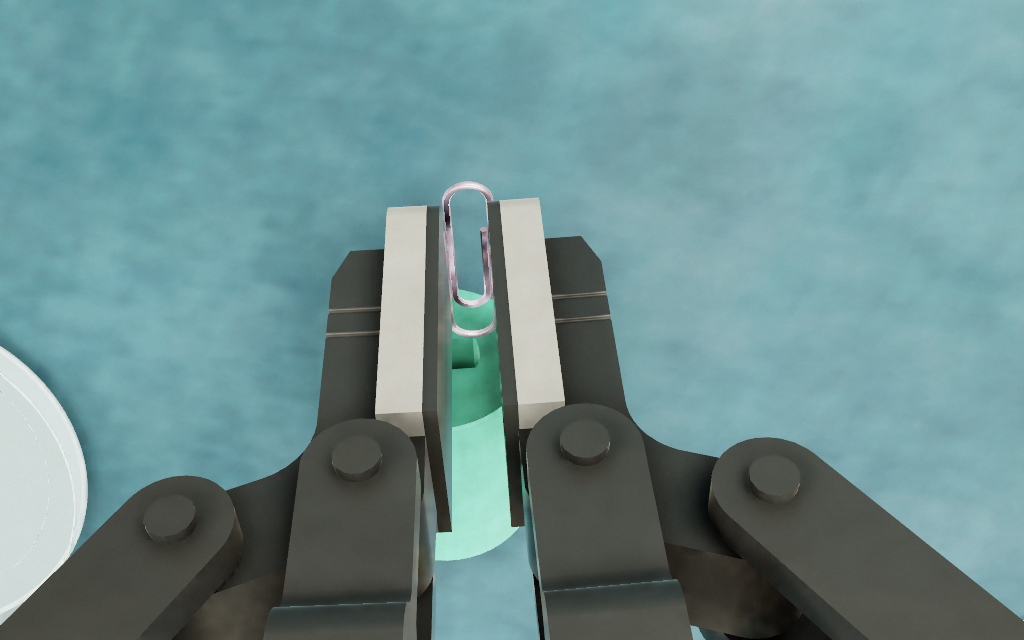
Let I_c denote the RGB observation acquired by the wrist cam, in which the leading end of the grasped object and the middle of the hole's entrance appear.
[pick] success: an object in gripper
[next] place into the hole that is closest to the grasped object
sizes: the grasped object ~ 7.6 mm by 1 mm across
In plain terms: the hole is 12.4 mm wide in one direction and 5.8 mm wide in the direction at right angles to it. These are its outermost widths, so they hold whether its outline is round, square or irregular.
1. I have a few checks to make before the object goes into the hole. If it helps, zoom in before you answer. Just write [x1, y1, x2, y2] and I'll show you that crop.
[320, 160, 590, 430]
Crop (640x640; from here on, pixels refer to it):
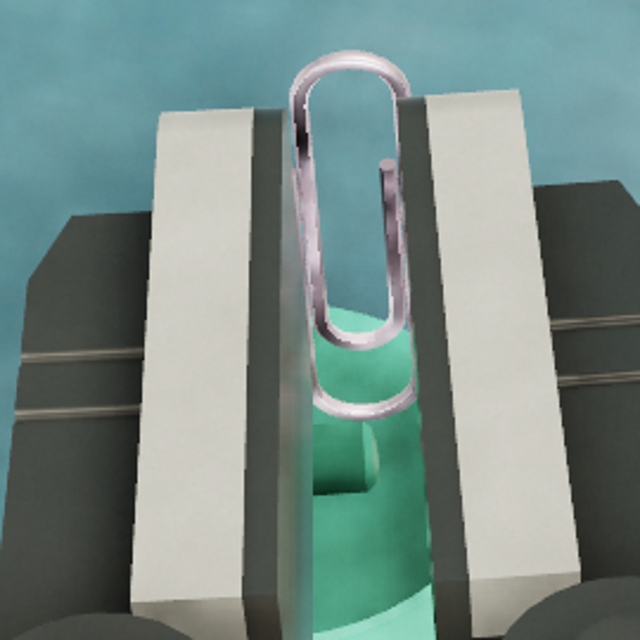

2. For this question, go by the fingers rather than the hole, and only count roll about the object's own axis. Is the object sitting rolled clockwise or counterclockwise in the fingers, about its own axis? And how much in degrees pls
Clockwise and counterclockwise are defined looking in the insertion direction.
Counterclockwise, 1 degree

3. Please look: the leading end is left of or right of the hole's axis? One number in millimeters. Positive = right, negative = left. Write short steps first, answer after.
Leading end at [368, 418], hole at [275, 462]
Gap along the axis ≈ 1.4 mm
Pushed straight in, it lands at [369, 433]
Its miss has a component of 95.6 px right
Scale that way ≈ 16.51 px/mm
Offset = 95.6 / 16.51 = 5.8 mm
Final answer: 5.8

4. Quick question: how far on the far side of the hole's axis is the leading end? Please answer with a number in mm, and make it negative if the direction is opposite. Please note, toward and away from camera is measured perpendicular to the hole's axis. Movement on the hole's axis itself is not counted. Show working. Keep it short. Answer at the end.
Leading end at [368, 418], hole at [275, 462]
Gap along the axis ≈ 1.4 mm
Pushed straight in, it lands at [369, 433]
Its miss has a component of 21.3 px away from the camera
Scale that way ≈ 12.27 px/mm
Offset = 21.3 / 12.27 = 1.7 mm
Final answer: 1.7

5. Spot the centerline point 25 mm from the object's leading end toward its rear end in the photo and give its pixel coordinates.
[341, 108]

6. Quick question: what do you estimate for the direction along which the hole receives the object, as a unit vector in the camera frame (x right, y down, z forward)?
[0.02, 0.68, 0.73]
